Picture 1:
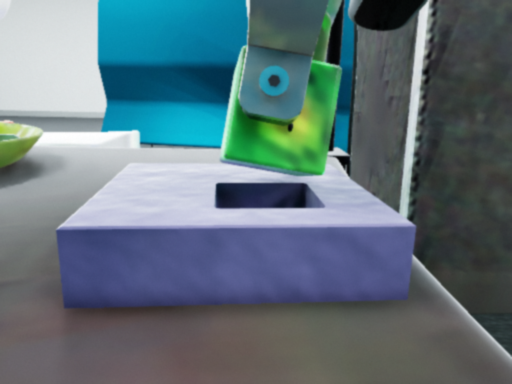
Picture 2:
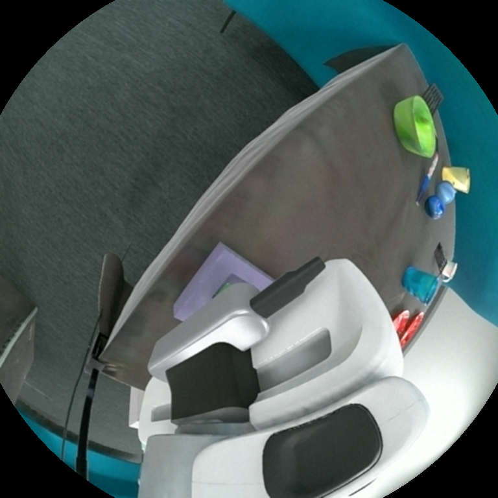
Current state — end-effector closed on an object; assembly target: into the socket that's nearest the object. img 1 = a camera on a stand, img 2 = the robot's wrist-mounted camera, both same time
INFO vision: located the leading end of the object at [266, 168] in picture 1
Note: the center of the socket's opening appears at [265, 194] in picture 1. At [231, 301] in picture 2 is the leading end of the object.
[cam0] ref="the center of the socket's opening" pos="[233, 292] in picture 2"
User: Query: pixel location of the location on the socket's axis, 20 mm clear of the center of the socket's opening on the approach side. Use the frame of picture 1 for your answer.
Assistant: [267, 133]
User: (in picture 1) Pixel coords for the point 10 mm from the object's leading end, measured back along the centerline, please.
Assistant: [271, 140]
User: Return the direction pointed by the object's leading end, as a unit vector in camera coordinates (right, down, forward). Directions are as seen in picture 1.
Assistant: [-0.17, 0.99, 0.00]
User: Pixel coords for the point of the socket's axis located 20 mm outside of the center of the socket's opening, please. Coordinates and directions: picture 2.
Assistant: [239, 303]
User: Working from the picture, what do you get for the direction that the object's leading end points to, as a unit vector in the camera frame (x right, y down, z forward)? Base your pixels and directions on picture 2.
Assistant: [-0.06, -0.39, 0.92]
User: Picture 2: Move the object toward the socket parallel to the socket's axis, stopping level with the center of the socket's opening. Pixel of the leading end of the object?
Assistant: [229, 297]
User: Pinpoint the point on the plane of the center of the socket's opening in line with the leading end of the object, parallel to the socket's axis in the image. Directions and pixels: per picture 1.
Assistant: [266, 189]
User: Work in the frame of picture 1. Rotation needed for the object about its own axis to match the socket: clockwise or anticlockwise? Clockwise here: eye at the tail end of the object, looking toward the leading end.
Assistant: clockwise
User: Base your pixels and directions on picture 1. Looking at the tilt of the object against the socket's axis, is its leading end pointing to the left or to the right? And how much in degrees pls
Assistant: left, 8°
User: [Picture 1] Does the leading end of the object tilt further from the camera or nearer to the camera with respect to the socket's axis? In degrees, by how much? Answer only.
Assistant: nearer, 14°
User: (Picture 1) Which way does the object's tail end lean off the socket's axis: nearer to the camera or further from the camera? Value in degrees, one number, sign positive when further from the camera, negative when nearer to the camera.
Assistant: +14
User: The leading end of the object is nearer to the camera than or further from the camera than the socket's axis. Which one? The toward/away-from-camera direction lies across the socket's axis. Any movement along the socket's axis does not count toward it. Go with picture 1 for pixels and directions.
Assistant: further
